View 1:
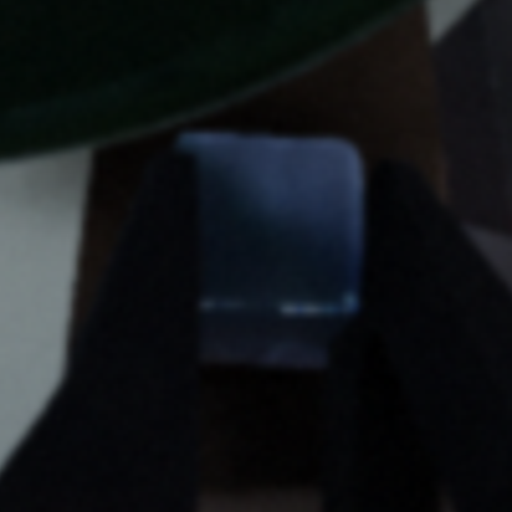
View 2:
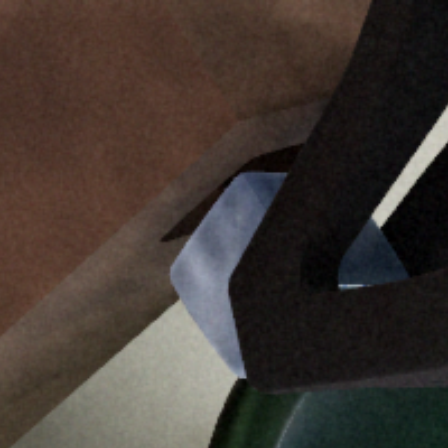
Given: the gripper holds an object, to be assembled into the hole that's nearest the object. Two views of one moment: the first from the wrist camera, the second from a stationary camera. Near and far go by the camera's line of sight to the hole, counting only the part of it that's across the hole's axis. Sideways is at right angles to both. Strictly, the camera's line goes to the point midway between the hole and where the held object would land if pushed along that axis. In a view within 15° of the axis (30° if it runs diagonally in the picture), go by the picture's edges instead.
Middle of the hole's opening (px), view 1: [225, 302]
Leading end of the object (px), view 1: [249, 284]
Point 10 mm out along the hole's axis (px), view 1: [208, 254]
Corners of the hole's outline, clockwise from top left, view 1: [144, 230], [316, 222], [318, 380], [130, 385]
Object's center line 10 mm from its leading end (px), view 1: [257, 250]
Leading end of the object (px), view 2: [251, 218]
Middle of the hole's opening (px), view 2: [250, 188]
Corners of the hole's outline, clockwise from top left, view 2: [151, 246], [251, 157], [348, 130], [249, 217]
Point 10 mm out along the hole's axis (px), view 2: [295, 258]
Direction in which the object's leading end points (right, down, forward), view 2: [-0.49, -0.75, 0.44]
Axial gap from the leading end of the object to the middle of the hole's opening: 3.6 mm
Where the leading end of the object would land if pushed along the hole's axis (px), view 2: [234, 192]
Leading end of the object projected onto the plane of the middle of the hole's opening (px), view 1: [255, 301]
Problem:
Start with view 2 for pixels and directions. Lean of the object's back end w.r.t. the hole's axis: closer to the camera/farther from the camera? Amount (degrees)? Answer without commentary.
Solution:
16 degrees closer
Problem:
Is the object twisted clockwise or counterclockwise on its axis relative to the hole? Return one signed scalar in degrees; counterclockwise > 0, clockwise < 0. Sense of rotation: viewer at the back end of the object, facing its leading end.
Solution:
-1
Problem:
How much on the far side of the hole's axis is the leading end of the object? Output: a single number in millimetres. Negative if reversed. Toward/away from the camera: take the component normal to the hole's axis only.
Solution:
-2.6
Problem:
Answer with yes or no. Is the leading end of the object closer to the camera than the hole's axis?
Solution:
Yes
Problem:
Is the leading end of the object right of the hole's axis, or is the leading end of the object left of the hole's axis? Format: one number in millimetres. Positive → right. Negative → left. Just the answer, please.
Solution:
-1.8
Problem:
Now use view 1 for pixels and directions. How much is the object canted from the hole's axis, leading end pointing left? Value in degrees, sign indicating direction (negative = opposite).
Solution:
9
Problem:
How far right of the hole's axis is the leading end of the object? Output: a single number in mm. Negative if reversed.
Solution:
3.0
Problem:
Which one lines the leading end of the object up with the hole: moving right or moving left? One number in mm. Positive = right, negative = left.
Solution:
-3.0
